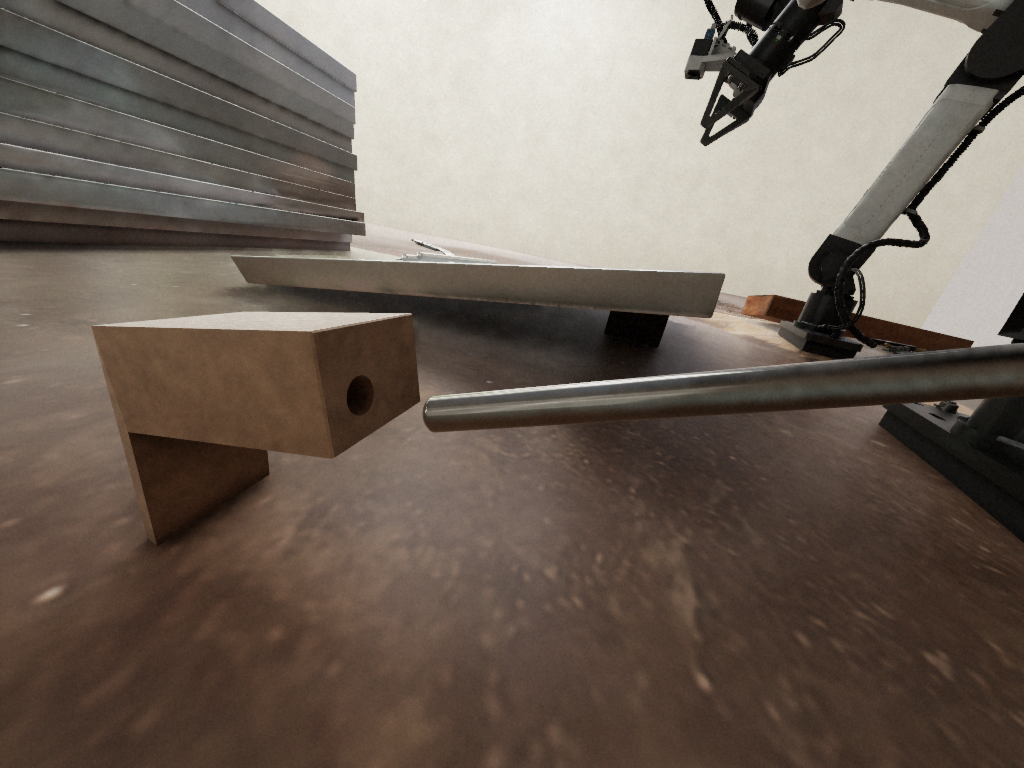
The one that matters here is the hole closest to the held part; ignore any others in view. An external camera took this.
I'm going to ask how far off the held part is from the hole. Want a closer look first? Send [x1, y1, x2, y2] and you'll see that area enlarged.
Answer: [300, 270, 580, 550]
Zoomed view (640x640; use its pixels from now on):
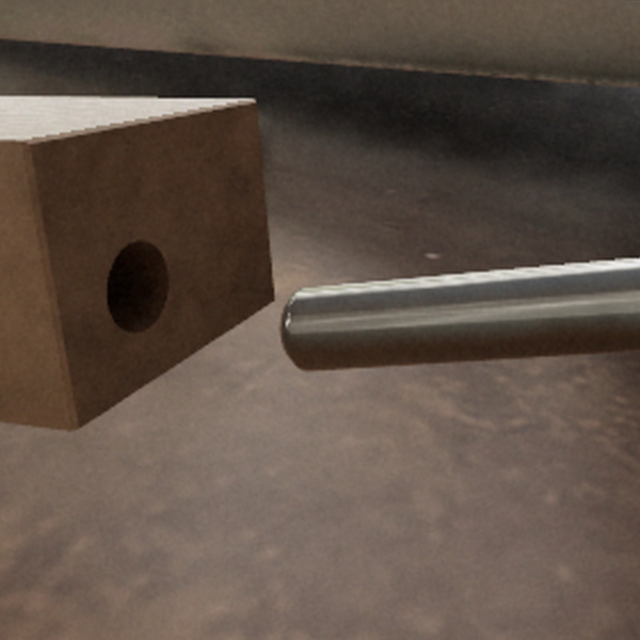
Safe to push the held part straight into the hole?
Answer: Not yet. Tilt the held part's tail end 8° down in the image, pivoting on its leading end. Shift the held part 2.8 mm up in the image. Then guide it straight in.
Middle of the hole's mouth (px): [139, 287]
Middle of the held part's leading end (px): [295, 330]
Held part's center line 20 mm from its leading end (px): [513, 313]
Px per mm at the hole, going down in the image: 10.6
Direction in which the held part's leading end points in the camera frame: [-0.96, 0.09, 0.25]
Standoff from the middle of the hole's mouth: 16.4 mm
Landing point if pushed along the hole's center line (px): [136, 316]
